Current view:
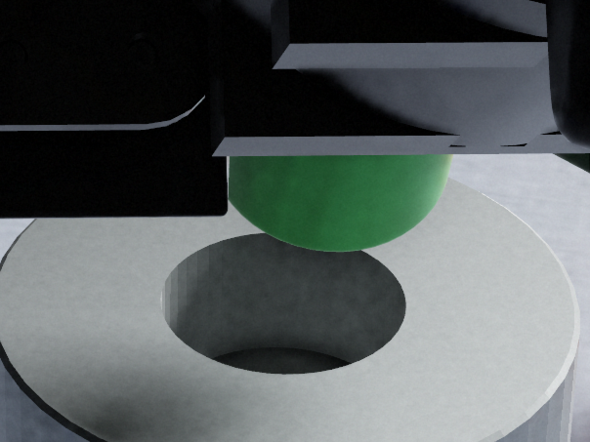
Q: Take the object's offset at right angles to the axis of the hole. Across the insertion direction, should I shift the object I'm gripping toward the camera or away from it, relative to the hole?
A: I should shift it toward the camera.
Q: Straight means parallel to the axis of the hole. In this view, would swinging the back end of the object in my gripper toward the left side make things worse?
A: No
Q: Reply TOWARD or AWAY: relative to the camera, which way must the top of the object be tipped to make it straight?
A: AWAY
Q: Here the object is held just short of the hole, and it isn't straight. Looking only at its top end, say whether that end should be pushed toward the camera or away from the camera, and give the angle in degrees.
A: Away from the camera, 22°
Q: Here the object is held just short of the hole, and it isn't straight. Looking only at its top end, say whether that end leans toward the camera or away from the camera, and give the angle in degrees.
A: Toward the camera, 22°
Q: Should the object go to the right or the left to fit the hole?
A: It should go to the left.
